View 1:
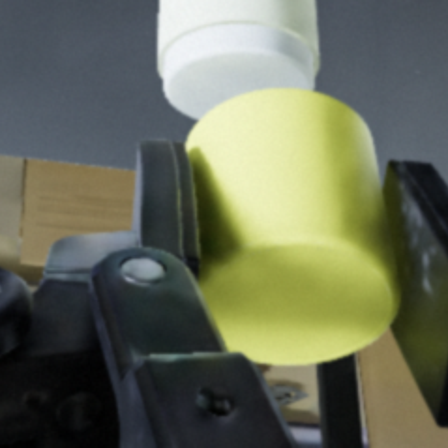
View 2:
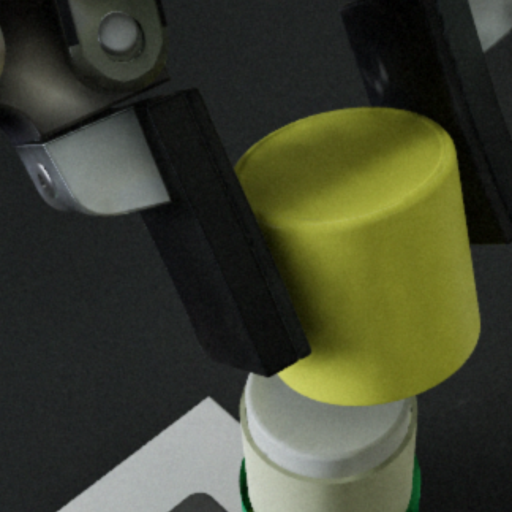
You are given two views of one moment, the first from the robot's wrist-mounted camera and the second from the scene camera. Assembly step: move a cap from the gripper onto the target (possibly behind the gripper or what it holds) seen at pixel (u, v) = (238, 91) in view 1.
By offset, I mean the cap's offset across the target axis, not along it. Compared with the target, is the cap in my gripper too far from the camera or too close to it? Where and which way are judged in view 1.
It's too far from the camera.
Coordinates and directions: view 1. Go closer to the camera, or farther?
Closer.
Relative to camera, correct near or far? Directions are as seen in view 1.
Near
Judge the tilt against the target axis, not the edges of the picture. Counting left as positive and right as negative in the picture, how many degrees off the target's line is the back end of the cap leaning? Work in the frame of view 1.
-2°
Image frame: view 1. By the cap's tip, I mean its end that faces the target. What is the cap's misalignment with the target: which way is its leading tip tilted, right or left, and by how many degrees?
Left, 2 degrees
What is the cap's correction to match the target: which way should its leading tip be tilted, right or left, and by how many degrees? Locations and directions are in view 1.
Right, 2 degrees
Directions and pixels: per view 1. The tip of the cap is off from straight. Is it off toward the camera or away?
away
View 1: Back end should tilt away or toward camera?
away
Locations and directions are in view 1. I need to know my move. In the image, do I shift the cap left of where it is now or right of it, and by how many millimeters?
Left of it, 6.1 mm
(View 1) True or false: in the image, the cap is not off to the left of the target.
True
